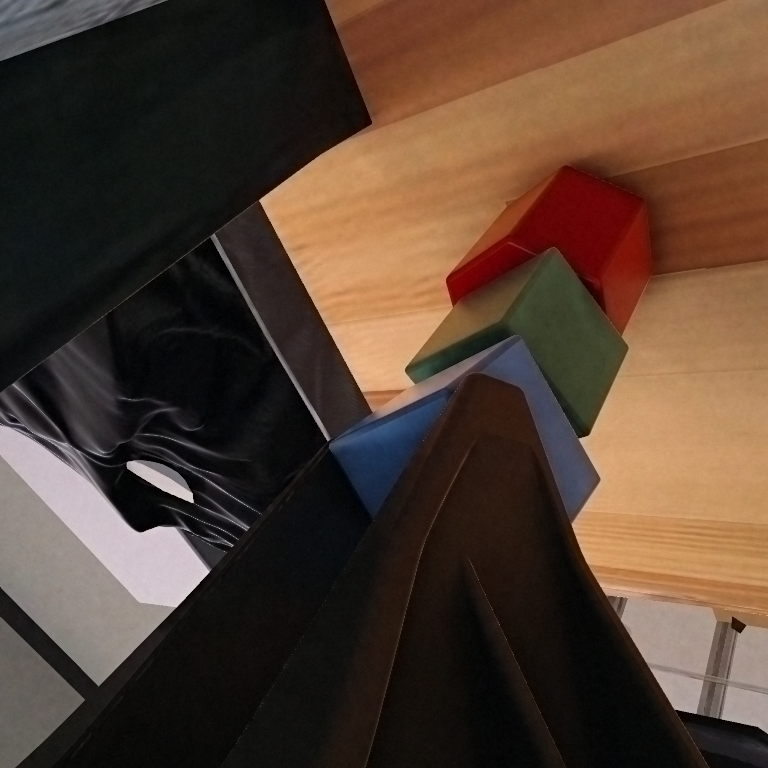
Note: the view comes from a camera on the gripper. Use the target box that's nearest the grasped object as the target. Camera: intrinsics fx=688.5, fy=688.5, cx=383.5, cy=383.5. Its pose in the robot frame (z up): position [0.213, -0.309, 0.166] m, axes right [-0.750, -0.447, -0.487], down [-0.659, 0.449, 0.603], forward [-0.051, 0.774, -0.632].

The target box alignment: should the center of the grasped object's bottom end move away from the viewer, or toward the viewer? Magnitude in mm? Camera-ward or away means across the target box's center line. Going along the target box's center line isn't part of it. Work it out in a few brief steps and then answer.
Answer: Leading end at [499, 431], target box at [490, 402]
Gap along the axis ≈ 7.5 mm
Pushed straight on, it lands at [514, 406]
Its miss has a component of 8.4 px toward the viewer
Scale that way ≈ 3.47 px/mm
Offset = 8.4 / 3.47 = 2.4 mm
Answer: away, 2.4 mm
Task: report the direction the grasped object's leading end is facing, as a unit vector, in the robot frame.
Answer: [-0.21, 0.19, -0.96]
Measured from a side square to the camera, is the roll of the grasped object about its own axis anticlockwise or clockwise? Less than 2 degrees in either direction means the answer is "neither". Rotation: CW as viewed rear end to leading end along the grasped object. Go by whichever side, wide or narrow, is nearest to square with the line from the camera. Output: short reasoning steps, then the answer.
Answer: Across its leading end, its midline runs from [459, 361] to [538, 500]
Square to the camera, that would run from [442, 374] to [558, 489]
So it's rolled about 19° clockwise
Answer: clockwise
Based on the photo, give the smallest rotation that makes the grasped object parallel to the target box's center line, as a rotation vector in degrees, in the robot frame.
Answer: [-11, -12, 0]
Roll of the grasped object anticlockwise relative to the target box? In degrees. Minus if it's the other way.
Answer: 0
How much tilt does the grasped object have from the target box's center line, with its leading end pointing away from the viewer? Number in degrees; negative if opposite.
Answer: 14
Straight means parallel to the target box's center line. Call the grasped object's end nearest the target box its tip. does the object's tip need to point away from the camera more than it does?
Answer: no
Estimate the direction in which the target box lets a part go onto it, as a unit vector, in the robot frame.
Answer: [0.00, 0.00, -1.00]
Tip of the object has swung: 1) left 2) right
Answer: 2
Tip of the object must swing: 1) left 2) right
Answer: 1
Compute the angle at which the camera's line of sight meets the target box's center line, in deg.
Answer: 47 degrees
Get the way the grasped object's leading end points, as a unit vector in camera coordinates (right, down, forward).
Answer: [0.54, -0.35, 0.76]
